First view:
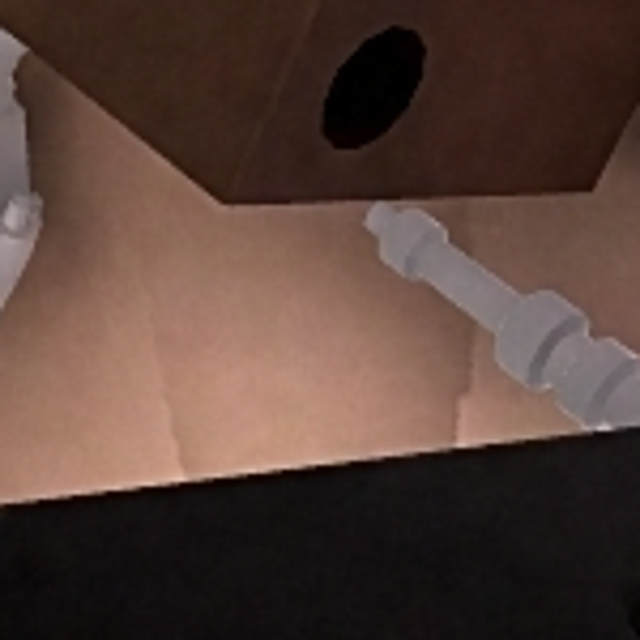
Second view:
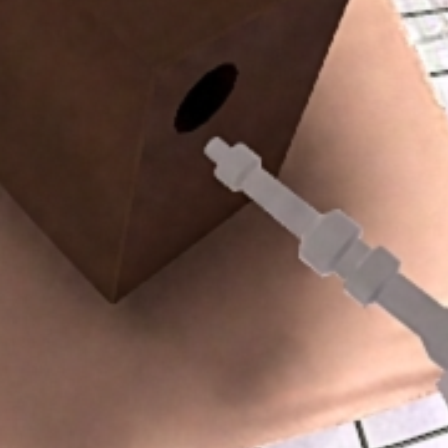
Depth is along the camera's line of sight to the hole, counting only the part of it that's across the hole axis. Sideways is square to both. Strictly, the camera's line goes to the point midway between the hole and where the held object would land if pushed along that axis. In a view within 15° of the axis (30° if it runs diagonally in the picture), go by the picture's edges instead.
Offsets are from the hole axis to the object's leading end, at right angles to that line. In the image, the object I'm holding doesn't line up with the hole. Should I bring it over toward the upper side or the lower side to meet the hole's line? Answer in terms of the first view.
upper
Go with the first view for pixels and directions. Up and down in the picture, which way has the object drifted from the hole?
Down
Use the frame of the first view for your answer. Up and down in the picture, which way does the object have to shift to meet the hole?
Up
